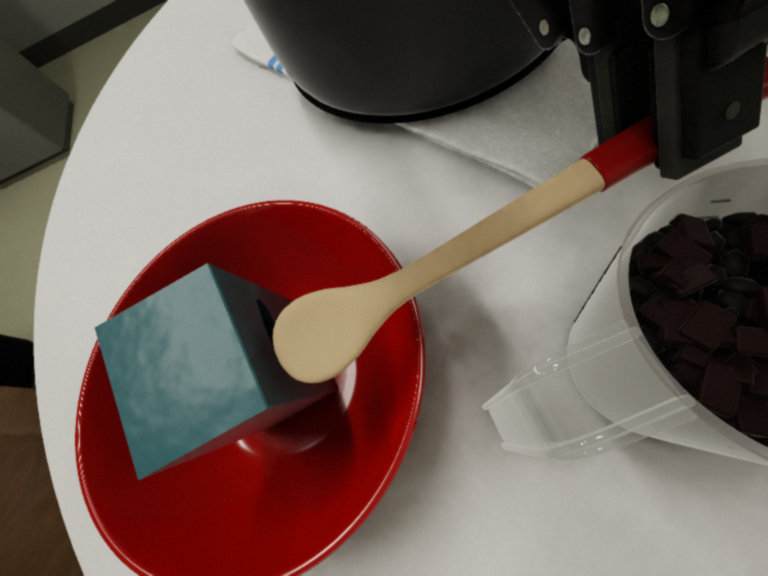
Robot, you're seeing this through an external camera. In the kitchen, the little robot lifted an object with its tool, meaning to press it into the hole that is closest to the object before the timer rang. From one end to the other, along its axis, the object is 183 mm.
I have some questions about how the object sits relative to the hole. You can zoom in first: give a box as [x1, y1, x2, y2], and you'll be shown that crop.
[180, 110, 640, 570]
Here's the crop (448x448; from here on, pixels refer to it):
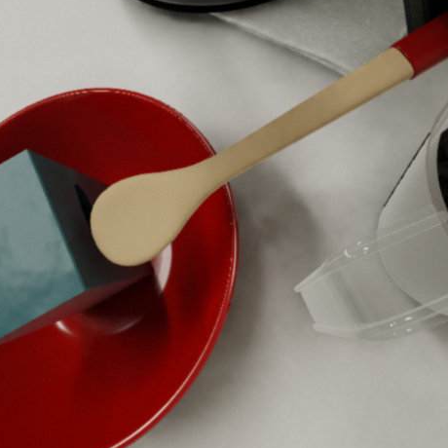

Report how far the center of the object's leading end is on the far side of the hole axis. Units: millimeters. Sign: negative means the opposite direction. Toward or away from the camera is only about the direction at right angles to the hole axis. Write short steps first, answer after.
Leading end at x=96, y=241, hole at x=92, y=219
Gap along the axis ≈ 6.4 mm
Pushed straight in, it lands at x=80, y=250
Its miss has a component of 24.8 px toward the camera
Scale that way ≈ 1.06 px/mm
Offset = 24.8 / 1.06 = 23.4 mm
Answer: -23.4

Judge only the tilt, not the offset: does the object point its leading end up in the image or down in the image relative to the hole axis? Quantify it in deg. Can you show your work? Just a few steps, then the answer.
Leading end at x=96, y=241
50 mm back along its center line: x=221, y=168
If it were straight, that would be at x=223, y=170
The difference has a component of 2.9 px up in the image
At about 2.93 px/mm, that's 2.9 / 2.93 = 1.0 mm
Its tail end leans asin(1.0 / 50) = 1° that way, so its leading end points down in the image
Answer: Down, 1°

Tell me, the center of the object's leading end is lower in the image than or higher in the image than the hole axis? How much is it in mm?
Lower, 8.0 mm
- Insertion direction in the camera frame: [-0.87, 0.49, 0.02]
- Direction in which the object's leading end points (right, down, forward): [-0.86, 0.51, 0.03]
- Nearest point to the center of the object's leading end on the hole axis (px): x=105, y=212
